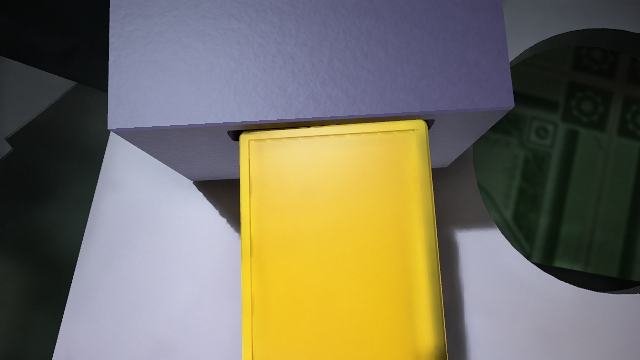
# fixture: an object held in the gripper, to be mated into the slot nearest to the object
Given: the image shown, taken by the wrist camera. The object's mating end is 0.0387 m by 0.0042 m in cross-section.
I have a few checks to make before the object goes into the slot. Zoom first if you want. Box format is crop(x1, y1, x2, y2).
crop(140, 0, 500, 360)
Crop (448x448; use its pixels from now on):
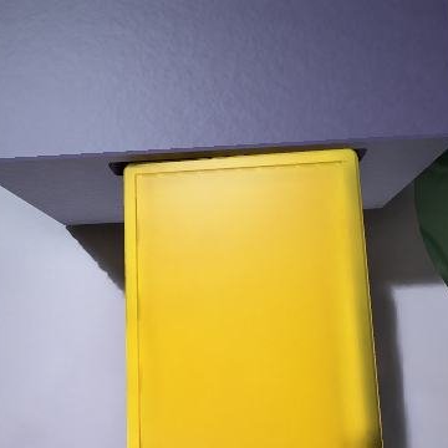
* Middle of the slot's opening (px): (237, 162)
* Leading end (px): (237, 156)
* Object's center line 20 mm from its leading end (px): (243, 276)
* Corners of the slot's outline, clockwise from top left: (105, 162), (369, 148), (359, 162), (116, 176)
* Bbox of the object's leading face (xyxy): [121, 142, 356, 168]
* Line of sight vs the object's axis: 73.8 degrees
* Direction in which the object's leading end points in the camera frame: [-0.04, -0.98, 0.18]

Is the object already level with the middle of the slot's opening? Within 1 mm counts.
Yes
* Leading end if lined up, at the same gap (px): (237, 164)
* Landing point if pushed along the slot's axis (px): (237, 154)

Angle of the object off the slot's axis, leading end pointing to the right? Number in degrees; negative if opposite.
0.6

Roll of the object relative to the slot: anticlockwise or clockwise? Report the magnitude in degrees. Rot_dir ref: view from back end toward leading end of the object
7.2 degrees anticlockwise

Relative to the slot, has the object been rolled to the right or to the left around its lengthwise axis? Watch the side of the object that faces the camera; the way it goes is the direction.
Left

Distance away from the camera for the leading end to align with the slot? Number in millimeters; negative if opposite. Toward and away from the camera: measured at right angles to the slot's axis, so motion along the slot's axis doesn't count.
5.1

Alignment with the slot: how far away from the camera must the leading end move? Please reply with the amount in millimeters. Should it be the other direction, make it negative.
5.1
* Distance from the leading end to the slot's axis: 5.1 mm
